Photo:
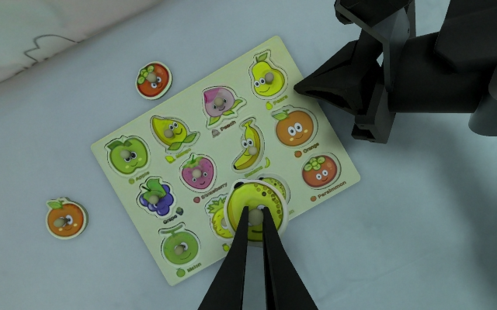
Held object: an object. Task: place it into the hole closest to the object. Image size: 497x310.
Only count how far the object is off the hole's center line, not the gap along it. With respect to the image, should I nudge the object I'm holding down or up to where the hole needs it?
down
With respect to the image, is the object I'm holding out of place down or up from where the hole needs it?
up
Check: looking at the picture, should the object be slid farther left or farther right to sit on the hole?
Farther right
